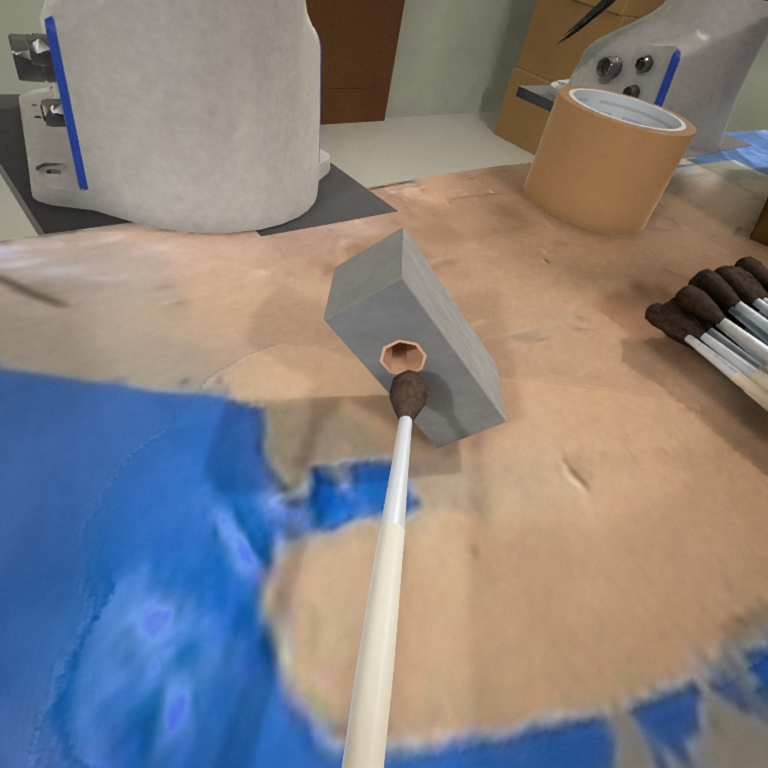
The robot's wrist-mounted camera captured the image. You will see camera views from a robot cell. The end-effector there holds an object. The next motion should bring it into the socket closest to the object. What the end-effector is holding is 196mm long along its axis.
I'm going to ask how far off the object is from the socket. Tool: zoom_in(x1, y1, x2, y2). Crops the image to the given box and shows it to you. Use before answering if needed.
zoom_in(330, 290, 520, 480)
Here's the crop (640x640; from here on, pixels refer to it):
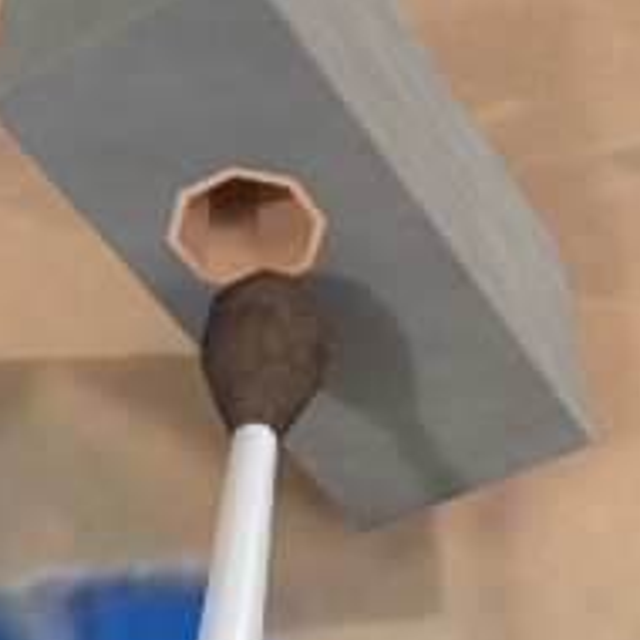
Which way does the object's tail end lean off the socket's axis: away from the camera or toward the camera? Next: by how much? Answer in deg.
toward, 3°
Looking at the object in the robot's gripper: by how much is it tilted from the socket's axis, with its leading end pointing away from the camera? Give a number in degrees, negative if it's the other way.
3
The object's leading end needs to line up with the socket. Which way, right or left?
left
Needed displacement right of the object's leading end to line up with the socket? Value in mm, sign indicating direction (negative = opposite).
-2.6
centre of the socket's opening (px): (246, 230)
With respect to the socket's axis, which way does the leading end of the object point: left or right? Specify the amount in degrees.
right, 4°
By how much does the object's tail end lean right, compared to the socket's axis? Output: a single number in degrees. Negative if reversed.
-4
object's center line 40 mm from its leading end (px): (232, 615)
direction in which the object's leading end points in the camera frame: [0.12, -0.63, 0.76]
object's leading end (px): (272, 296)
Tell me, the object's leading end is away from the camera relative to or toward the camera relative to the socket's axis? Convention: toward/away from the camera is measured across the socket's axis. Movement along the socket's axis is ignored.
away
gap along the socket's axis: 7.6 mm
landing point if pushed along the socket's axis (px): (272, 244)
